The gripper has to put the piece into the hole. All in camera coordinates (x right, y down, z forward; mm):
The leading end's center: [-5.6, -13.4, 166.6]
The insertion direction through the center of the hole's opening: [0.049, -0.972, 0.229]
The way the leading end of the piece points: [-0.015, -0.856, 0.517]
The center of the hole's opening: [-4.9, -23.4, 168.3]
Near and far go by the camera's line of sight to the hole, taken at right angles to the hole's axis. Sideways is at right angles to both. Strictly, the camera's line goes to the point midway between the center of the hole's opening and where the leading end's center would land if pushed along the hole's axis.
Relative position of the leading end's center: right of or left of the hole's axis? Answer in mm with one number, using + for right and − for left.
-0.2

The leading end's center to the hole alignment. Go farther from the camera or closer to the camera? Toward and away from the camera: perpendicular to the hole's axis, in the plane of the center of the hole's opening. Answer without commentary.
closer

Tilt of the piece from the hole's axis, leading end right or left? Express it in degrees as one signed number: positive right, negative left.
-3

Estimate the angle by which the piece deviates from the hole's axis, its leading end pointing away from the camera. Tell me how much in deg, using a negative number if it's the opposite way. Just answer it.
+18
